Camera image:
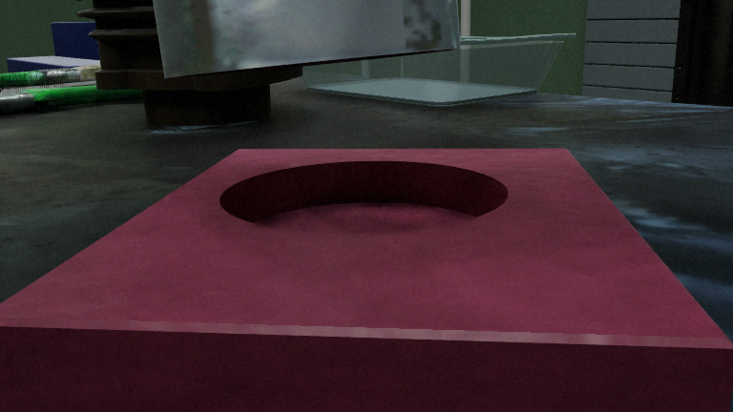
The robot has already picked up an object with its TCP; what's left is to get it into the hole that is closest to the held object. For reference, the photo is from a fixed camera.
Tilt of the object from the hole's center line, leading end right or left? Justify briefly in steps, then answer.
Leading end at (314, 63)
10 mm back along its center line: (308, 10)
If it were straight, that would be at (312, 10)
The difference has a component of 3.8 px left
At about 5.28 px/mm, that's 3.8 / 5.28 = 0.7 mm
Its upper end leans asin(0.7 / 10) = 4° that way, so its leading end points right
Final answer: Right
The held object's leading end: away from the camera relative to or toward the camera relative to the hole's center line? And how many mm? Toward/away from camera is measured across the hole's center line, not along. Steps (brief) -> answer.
Leading end at (314, 63), hole at (363, 190)
Gap along the axis ≈ 25.1 mm
Pushed straight in, it lands at (319, 189)
Its miss has a component of 2.0 px away from the camera
Scale that way ≈ 1.21 px/mm
Offset = 2.0 / 1.21 = 1.7 mm
Final answer: Away, 1.7 mm
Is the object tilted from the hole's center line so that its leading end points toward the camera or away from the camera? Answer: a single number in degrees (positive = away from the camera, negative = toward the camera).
-4
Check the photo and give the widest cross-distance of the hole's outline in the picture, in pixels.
288 px
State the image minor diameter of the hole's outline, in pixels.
72 px
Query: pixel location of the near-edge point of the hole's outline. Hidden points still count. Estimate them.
(370, 233)
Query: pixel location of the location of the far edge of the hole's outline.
(359, 161)
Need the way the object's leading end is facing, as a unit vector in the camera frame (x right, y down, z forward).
[0.10, 0.98, 0.20]
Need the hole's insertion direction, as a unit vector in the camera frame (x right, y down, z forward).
[0.02, 0.96, 0.27]
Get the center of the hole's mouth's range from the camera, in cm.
13.9 cm
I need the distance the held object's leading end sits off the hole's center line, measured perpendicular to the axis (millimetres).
9.0 mm
